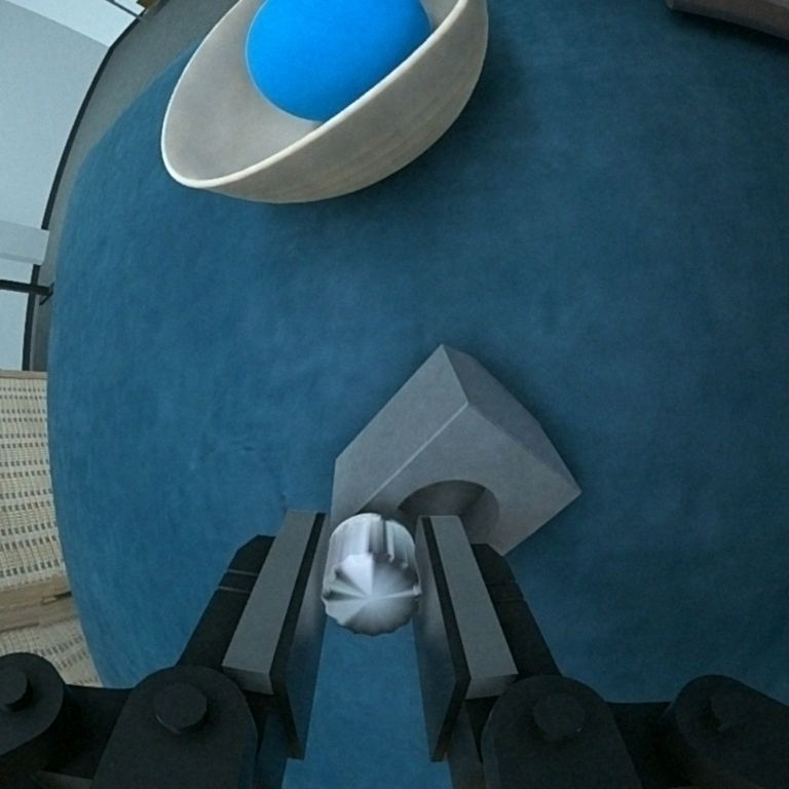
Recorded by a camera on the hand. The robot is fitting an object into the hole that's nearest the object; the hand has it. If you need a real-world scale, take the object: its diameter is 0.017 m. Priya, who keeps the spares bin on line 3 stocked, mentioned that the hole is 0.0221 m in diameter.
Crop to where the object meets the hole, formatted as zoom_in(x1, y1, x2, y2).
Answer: zoom_in(140, 329, 600, 789)
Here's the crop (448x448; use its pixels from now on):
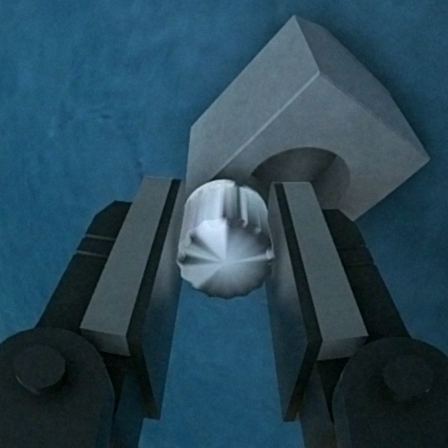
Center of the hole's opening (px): (298, 187)
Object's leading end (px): (225, 219)
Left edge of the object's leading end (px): (183, 223)
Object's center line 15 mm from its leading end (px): (225, 254)
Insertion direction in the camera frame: [-0.06, -0.47, 0.88]
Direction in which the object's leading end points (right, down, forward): [-0.06, 0.00, 1.00]
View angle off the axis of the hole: 48 deg
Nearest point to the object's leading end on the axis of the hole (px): (303, 207)
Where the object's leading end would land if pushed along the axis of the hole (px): (224, 199)
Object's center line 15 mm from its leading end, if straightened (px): (227, 283)
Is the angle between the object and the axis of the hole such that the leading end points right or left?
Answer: Left
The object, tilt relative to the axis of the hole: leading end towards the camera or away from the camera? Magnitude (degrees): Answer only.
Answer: Away, 28 deg
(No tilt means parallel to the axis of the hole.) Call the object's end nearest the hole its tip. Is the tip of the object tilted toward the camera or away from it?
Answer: away
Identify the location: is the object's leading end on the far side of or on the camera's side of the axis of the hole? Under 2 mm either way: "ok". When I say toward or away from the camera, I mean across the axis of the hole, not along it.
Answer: ok
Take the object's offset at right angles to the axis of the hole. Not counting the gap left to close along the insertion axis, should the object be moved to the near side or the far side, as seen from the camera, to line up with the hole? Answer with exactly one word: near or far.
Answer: near
